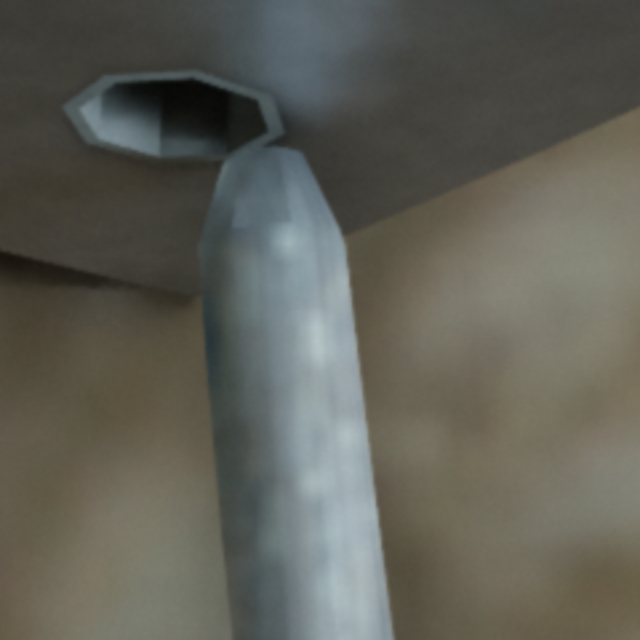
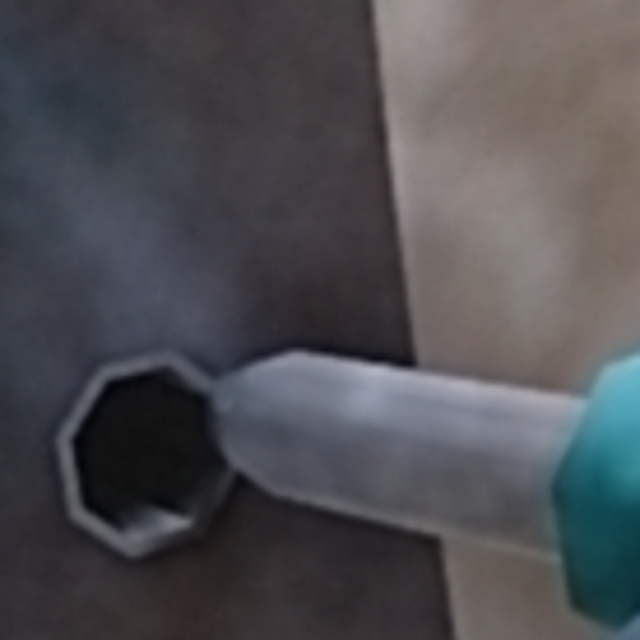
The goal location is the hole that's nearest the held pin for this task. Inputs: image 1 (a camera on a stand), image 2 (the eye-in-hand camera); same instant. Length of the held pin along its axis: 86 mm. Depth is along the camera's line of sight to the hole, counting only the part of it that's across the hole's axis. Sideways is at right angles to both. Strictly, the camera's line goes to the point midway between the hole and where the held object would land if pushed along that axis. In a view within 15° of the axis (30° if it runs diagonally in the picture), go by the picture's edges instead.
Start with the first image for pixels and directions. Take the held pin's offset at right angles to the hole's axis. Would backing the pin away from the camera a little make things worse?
Yes

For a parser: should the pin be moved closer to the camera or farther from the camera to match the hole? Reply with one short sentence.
It should be moved closer to the camera.

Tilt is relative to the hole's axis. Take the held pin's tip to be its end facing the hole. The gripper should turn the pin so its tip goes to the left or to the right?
So the tip goes to the right.

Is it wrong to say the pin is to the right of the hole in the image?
No
